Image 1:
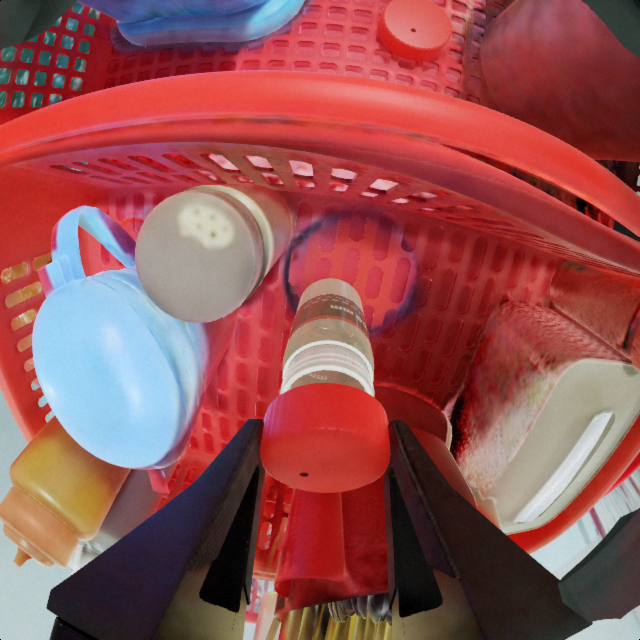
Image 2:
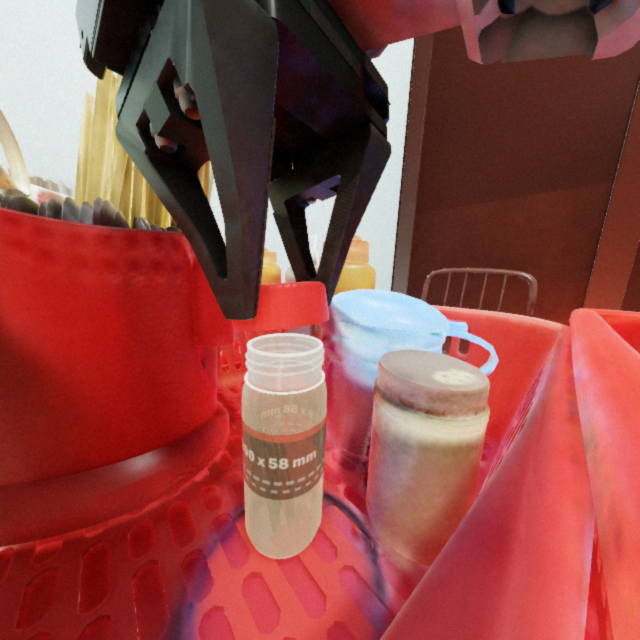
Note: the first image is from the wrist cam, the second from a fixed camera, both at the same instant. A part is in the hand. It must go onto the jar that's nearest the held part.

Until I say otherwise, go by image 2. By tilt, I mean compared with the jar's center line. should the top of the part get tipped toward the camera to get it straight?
yes

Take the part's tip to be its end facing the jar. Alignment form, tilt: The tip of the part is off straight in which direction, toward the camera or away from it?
The tip is off straight by 6° toward the camera.

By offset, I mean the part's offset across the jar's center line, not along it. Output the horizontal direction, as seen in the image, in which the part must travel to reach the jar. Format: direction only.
right

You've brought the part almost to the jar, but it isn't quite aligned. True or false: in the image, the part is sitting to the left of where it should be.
True

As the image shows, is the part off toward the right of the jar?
No

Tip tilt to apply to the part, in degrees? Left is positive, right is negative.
+6°

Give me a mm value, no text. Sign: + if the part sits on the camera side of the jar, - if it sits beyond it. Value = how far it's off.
-2

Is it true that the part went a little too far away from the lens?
Yes

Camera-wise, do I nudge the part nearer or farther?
nearer
